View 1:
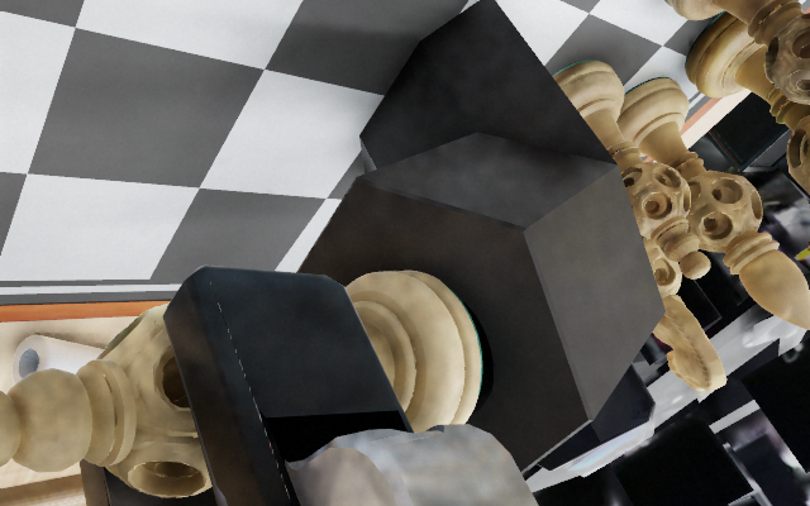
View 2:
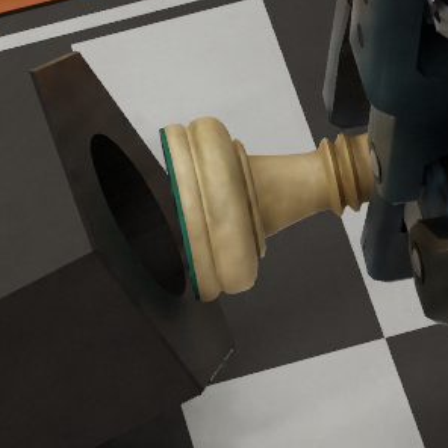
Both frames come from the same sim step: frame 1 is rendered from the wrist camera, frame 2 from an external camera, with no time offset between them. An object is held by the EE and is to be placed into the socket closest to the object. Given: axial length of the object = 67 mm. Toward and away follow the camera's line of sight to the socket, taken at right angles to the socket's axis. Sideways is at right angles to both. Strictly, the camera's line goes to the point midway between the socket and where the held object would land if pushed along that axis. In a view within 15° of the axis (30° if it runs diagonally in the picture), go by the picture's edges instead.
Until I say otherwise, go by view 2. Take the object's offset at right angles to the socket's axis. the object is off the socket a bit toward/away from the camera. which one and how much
toward, 2.8 mm

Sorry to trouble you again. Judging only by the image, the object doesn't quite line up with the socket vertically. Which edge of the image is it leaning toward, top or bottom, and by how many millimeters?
Bottom, 3.0 mm

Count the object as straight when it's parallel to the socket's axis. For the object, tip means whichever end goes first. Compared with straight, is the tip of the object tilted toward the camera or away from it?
The tip is tilted 13° toward the camera.

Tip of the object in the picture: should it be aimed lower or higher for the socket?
lower

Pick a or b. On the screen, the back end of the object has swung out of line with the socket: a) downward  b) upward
a

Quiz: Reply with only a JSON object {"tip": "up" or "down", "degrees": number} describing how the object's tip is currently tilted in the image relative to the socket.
{"tip": "up", "degrees": 14}
